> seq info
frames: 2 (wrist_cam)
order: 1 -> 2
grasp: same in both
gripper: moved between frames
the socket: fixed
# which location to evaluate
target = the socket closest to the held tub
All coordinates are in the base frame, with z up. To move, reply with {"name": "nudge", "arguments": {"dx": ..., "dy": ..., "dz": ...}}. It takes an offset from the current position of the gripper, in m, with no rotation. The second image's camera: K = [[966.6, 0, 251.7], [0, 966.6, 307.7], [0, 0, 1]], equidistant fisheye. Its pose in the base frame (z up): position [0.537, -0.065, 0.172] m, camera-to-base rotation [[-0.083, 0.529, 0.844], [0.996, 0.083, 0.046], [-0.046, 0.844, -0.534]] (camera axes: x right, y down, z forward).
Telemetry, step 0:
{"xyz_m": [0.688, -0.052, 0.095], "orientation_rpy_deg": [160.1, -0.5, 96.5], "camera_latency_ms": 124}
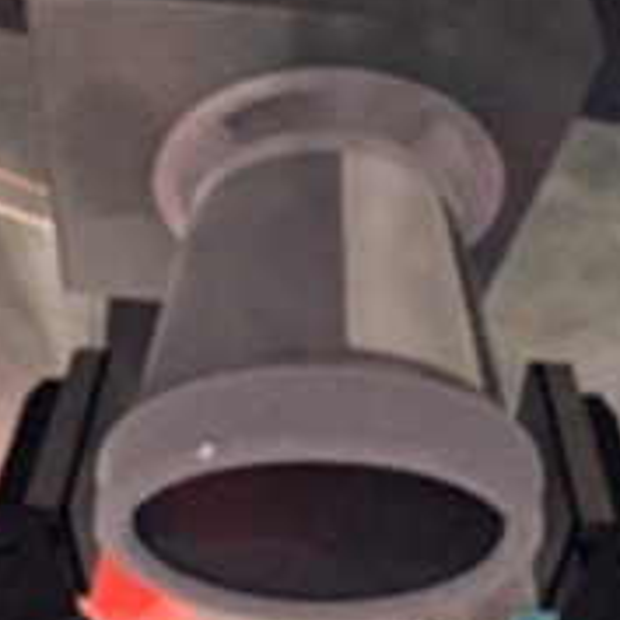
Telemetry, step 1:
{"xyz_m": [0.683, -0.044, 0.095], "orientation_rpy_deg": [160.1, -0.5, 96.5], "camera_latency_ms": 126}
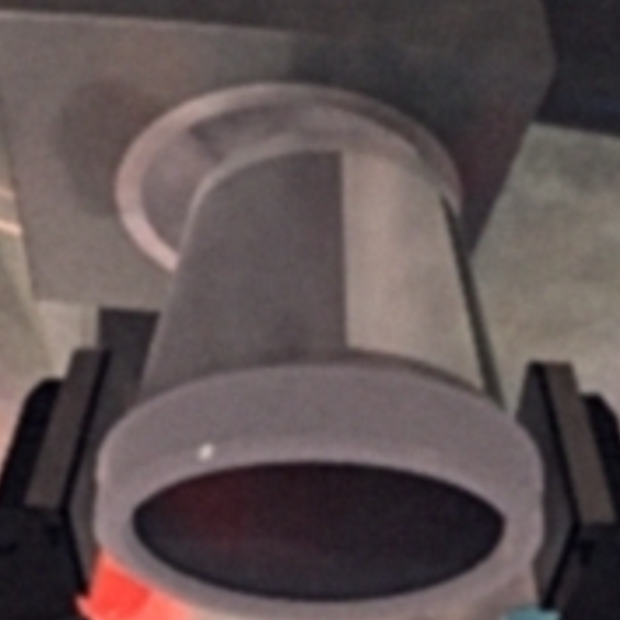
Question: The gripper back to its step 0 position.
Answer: {"name": "nudge", "arguments": {"dx": 0.005, "dy": -0.008, "dz": 0.000}}

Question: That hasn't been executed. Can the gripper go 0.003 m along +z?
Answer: {"name": "nudge", "arguments": {"dx": 0.000, "dy": 0.000, "dz": 0.003}}
